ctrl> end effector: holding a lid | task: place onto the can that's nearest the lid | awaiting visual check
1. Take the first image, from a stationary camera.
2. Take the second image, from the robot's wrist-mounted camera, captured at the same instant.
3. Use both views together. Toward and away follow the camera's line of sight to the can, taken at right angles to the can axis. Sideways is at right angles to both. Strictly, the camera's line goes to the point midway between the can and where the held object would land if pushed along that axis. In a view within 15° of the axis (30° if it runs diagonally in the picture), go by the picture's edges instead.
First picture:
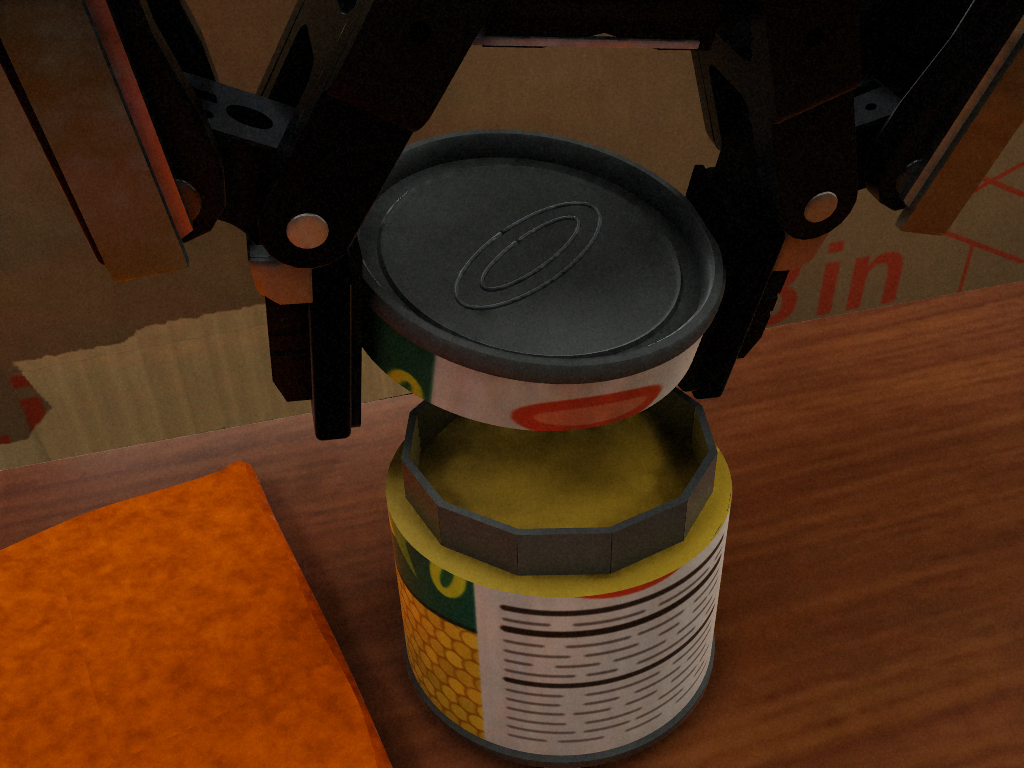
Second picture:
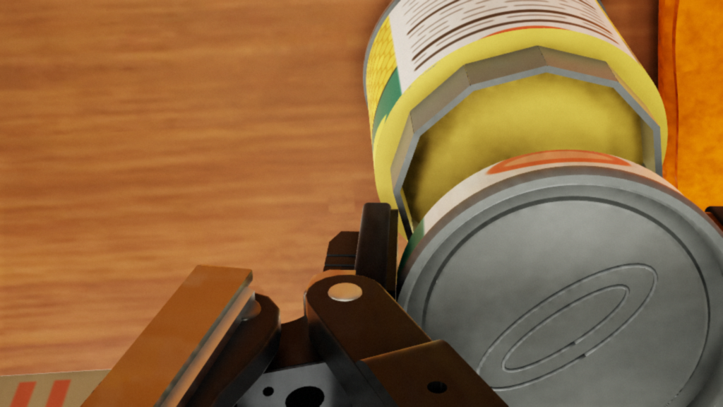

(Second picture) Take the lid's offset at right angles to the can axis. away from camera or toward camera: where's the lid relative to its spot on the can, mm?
away from camera, 12 mm
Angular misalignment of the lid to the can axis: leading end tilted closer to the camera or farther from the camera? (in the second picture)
farther
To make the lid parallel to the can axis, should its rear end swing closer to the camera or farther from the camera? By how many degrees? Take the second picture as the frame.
farther, 17 deg
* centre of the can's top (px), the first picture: [557, 431]
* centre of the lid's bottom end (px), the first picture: [524, 295]
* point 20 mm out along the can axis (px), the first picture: [556, 332]
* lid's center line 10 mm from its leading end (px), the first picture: [532, 250]
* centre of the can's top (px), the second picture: [528, 188]
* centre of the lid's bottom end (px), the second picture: [555, 304]
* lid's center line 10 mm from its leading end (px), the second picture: [564, 330]
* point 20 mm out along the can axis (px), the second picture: [551, 251]
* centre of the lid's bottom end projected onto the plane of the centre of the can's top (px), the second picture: [531, 234]
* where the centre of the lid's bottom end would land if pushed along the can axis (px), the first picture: [526, 397]
